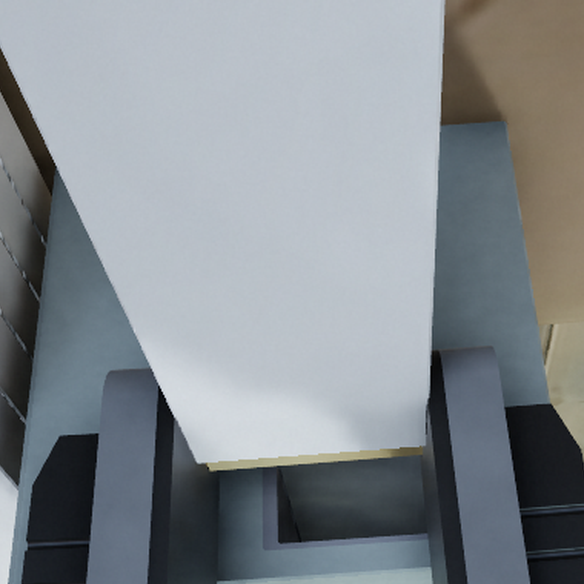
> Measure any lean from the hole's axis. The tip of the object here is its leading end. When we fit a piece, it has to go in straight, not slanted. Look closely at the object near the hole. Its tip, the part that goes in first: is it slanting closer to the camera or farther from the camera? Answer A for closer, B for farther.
B
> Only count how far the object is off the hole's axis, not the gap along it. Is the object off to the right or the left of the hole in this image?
The left
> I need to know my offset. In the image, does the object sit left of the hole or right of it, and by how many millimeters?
Left of it, 6.2 mm
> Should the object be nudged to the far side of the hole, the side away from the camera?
No
